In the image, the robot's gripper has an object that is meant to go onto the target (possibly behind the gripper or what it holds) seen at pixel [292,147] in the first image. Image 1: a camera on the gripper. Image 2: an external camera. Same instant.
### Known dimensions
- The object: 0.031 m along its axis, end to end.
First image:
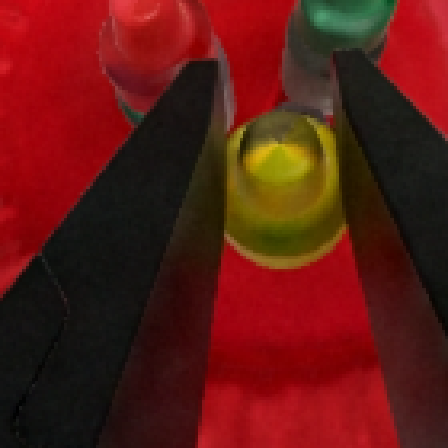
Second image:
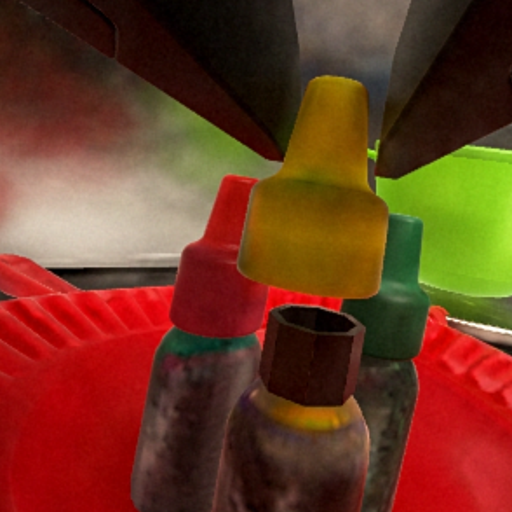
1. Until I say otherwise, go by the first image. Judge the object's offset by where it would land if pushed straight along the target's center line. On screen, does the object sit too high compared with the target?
No
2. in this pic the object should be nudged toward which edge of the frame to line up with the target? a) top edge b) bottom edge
a
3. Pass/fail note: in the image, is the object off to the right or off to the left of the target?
Off to the left
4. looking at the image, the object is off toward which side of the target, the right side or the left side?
the left side
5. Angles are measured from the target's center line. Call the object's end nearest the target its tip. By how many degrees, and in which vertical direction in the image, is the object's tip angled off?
2.1° down
